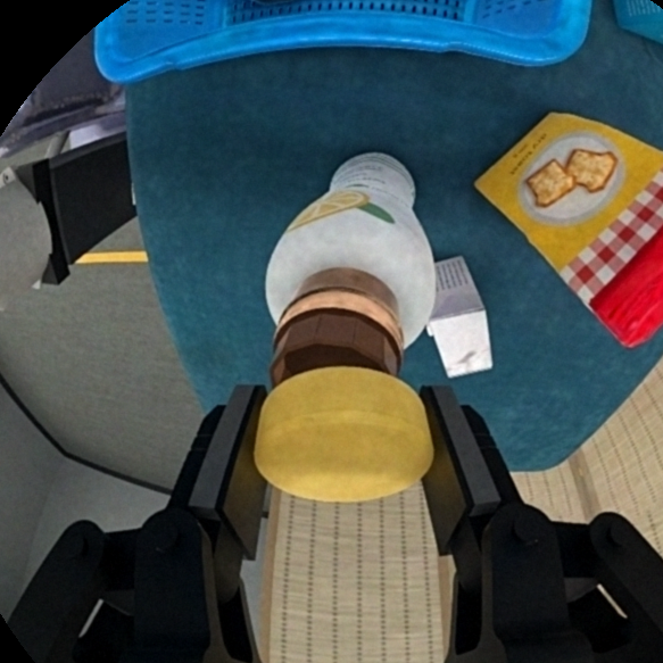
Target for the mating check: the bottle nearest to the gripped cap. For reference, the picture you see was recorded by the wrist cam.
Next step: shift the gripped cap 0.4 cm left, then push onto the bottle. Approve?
Not yet. Swing the gripped cap's tail end 6° left and 2° to the far side, pivoting on its leading end. Then make that move, and push it straight on.
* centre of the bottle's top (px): [331, 388]
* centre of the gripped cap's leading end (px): [343, 422]
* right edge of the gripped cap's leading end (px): [420, 425]
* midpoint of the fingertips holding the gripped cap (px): [343, 426]
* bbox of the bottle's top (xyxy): [269, 339, 395, 424]
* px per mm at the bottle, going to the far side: 2.4
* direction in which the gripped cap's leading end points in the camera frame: [-0.11, -0.72, 0.69]
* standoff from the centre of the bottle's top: 1.1 cm
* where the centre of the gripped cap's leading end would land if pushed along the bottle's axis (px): [347, 389]
